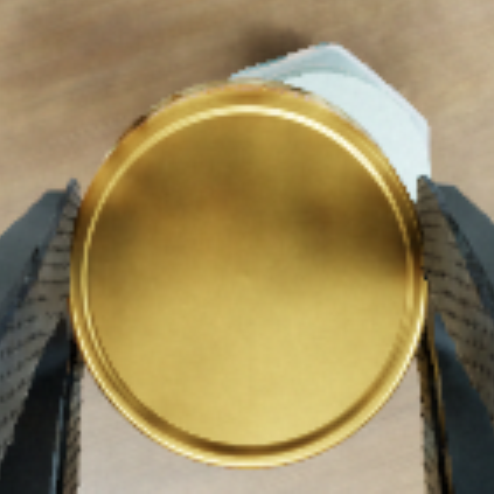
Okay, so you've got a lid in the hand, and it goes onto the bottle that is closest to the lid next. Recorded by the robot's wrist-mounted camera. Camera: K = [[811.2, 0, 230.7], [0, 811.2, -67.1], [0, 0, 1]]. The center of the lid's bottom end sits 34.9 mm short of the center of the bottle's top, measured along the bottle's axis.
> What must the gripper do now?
Move the lid 12.6 mm right and 2.0 mm up in the image. Then guide it straight on.
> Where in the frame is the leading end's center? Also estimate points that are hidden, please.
(246, 247)
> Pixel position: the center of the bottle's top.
(325, 179)
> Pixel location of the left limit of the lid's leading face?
(79, 247)
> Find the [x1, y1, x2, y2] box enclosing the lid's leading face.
[79, 77, 414, 426]
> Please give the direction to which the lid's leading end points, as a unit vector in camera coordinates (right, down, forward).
[0.01, 0.12, 0.99]
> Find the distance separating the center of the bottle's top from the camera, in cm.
13.9 cm
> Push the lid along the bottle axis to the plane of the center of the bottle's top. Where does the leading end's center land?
(247, 192)
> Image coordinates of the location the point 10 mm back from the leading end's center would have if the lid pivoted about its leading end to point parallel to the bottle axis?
(245, 271)
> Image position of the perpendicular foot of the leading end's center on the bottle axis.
(351, 230)
